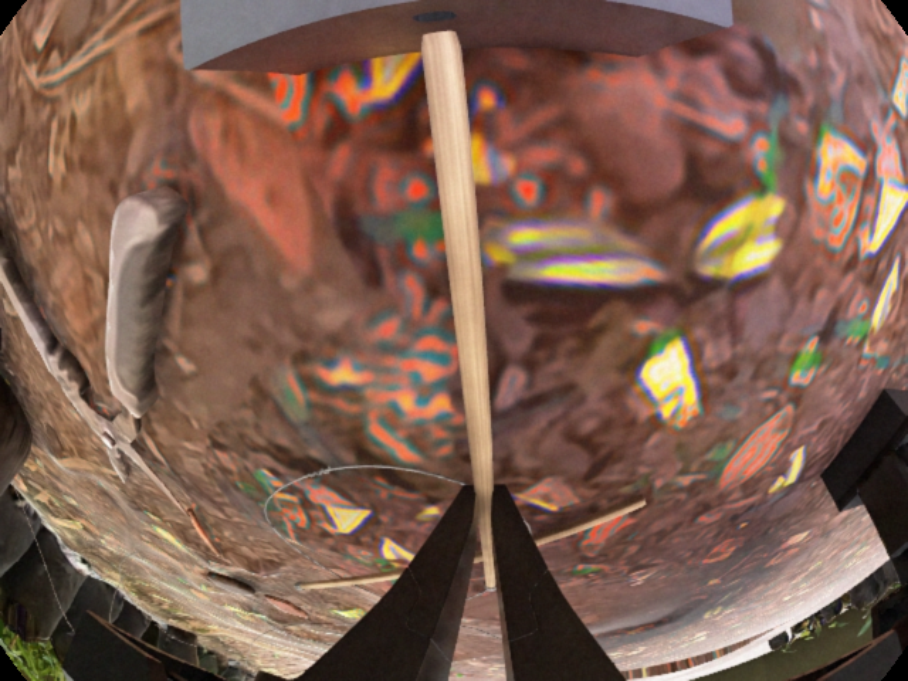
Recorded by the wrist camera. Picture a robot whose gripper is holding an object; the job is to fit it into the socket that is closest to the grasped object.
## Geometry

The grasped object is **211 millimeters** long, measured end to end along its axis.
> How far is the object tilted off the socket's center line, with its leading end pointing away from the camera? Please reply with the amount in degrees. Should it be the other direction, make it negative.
-4
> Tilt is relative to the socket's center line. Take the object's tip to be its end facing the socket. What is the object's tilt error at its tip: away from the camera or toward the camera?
The tip is off by 4° toward the camera.
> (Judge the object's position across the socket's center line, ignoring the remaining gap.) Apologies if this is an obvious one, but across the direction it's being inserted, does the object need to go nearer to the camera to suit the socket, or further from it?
further
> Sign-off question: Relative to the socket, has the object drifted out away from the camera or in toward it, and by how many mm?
In toward the camera, 1.5 mm
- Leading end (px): (439, 34)
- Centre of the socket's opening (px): (434, 16)
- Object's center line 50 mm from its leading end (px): (471, 337)
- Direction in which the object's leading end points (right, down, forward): [-0.10, -0.79, -0.60]
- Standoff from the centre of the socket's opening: 3.1 mm
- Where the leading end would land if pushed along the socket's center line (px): (438, 13)
